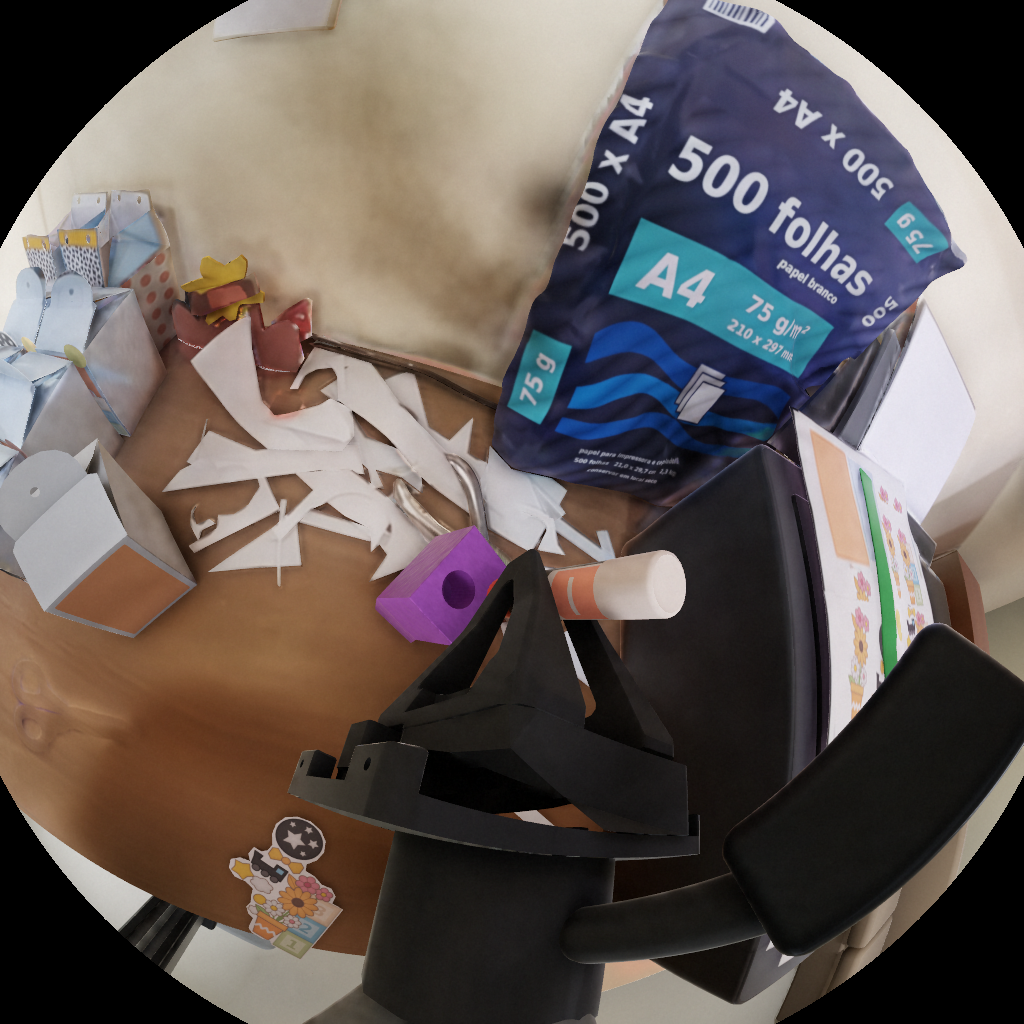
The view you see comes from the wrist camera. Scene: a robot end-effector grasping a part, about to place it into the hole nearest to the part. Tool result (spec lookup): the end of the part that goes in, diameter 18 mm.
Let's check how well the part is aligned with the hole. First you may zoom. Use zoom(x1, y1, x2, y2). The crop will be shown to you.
zoom(350, 370, 660, 680)
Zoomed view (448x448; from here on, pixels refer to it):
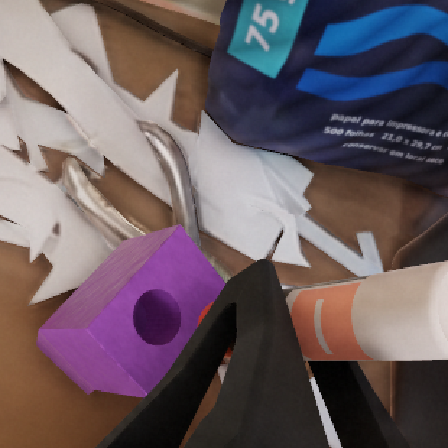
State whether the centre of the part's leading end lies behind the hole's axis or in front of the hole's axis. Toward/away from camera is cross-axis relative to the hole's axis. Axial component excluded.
Behind
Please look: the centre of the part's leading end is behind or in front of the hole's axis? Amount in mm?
2.3 mm behind
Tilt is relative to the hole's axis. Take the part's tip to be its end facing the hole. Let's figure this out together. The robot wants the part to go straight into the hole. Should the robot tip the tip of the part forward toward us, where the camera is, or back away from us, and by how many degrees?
Forward toward us, 7 degrees.
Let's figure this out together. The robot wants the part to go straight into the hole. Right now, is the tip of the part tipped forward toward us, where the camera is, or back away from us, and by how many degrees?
Back away from us, 7 degrees.
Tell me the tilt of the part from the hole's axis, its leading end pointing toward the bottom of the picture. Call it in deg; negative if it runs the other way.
0
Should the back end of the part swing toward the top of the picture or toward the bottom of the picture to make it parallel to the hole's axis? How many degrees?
0°
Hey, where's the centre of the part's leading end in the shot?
(221, 328)
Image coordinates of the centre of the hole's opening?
(157, 317)
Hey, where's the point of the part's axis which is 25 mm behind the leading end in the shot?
(273, 325)
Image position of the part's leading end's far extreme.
(244, 327)
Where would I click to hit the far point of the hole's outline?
(180, 316)
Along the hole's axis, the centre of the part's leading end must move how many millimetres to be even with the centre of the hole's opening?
30.1 mm
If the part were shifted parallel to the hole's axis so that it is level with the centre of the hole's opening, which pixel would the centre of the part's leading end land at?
(164, 330)
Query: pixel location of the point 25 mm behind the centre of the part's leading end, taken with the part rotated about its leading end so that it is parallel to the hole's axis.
(281, 325)
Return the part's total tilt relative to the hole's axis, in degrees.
7
